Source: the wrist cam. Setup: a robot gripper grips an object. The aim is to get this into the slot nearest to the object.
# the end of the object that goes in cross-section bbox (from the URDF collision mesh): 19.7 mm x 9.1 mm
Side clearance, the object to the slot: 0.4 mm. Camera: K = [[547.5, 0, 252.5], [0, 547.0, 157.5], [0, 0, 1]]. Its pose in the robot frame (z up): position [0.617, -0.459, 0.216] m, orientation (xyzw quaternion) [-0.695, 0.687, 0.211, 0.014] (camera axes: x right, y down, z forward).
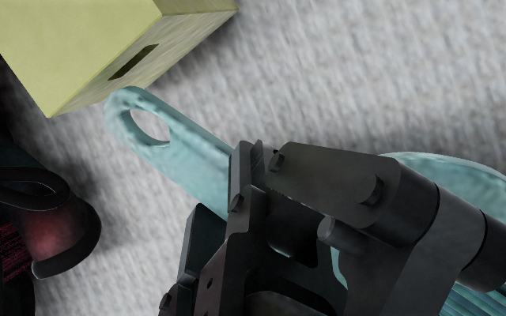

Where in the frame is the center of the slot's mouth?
[133, 62]

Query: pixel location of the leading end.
[110, 98]

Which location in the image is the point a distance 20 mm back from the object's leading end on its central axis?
[156, 131]

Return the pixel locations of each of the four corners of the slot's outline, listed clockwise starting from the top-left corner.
[105, 81], [146, 45], [160, 43], [121, 77]

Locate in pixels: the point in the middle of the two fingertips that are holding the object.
[239, 201]

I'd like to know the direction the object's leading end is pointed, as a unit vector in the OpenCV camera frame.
[-0.81, -0.58, 0.02]

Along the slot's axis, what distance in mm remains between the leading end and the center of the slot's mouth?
4.8 mm

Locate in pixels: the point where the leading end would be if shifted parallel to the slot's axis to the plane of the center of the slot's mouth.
[102, 86]

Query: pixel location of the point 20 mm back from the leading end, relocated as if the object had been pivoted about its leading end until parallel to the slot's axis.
[143, 144]

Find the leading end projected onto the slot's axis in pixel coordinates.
[141, 73]

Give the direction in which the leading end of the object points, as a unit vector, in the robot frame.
[0.58, 0.81, 0.08]

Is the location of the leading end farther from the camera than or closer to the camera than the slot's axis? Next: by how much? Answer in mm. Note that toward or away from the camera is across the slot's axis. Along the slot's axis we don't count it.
4.9 mm farther

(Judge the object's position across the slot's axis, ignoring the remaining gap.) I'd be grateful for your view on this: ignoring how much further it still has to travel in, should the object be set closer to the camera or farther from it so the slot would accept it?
closer

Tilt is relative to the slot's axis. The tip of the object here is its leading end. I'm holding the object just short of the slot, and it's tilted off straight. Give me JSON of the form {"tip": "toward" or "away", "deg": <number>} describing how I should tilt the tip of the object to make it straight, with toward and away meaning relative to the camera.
{"tip": "toward", "deg": 6}

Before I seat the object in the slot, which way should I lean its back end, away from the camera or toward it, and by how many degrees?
Away from the camera, by 6 degrees.

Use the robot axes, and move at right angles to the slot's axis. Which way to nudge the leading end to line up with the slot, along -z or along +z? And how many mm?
2.7 mm -z

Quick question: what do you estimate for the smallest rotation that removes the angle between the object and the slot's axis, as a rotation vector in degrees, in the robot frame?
[-3, 4, -19]

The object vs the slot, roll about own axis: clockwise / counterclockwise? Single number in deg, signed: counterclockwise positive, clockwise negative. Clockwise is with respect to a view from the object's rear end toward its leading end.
-2

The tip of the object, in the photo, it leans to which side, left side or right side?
left

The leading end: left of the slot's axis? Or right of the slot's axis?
Left

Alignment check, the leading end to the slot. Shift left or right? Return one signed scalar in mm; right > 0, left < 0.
13.5
